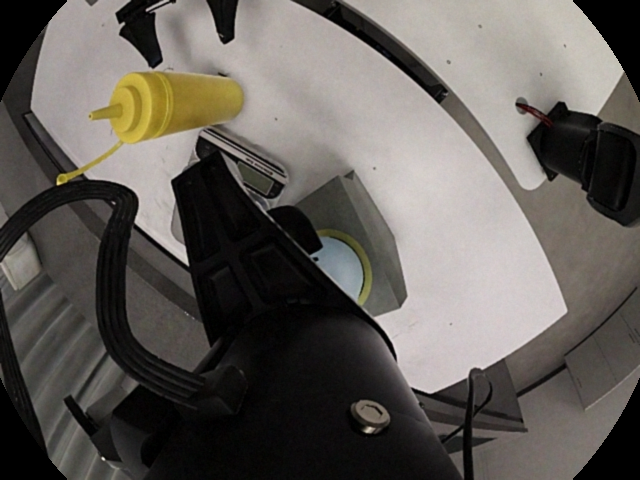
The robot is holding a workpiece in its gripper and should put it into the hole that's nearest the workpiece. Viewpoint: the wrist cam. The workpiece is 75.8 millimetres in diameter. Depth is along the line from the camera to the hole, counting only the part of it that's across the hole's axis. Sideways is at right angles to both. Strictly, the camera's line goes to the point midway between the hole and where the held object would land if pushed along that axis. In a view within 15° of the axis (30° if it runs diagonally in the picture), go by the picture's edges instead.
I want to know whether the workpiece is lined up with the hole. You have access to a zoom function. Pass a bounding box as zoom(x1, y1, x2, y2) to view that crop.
zoom(240, 220, 400, 380)
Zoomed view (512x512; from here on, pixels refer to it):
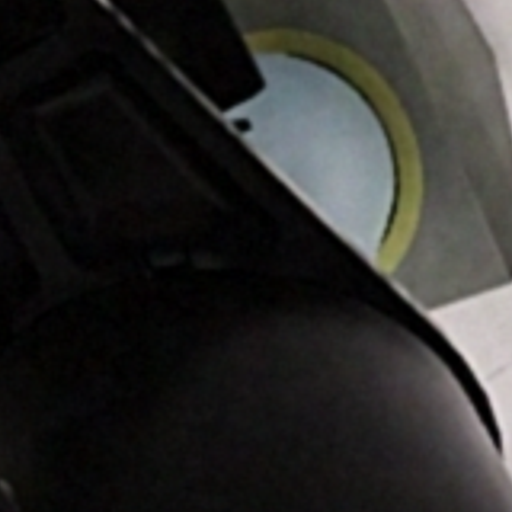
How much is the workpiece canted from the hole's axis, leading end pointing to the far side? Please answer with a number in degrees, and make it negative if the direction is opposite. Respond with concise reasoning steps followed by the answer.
Leading end at (261, 182)
10 mm back along its center line: (256, 192)
If it were straight, that would be at (243, 190)
The difference has a component of 9.4 px to the near side
At about 2.99 px/mm, that's 9.4 / 2.99 = 3.1 mm
Its rear end leans asin(3.1 / 10) = 18° that way, so its leading end points to the far side
Answer: 18
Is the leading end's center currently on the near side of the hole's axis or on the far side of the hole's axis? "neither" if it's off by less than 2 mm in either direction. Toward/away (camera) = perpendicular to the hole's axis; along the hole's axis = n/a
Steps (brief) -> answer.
Leading end at (261, 182), hole at (282, 175)
Gap along the axis ≈ 17.8 mm
Pushed straight in, it lands at (291, 169)
Its miss has a component of 10.0 px to the near side
Scale that way ≈ 2.77 px/mm
Offset = 10.0 / 2.77 = 3.6 mm
Answer: near side
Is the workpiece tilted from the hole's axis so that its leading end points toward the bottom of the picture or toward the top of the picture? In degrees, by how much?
up, 12°
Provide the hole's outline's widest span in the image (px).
242 px
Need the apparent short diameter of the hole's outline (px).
210 px
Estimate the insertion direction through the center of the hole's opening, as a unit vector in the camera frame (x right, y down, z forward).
[0.51, -0.08, 0.85]
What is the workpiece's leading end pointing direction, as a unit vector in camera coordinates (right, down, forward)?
[0.15, -0.14, 0.98]
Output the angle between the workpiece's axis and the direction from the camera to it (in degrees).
19°
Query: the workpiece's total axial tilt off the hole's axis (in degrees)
22°
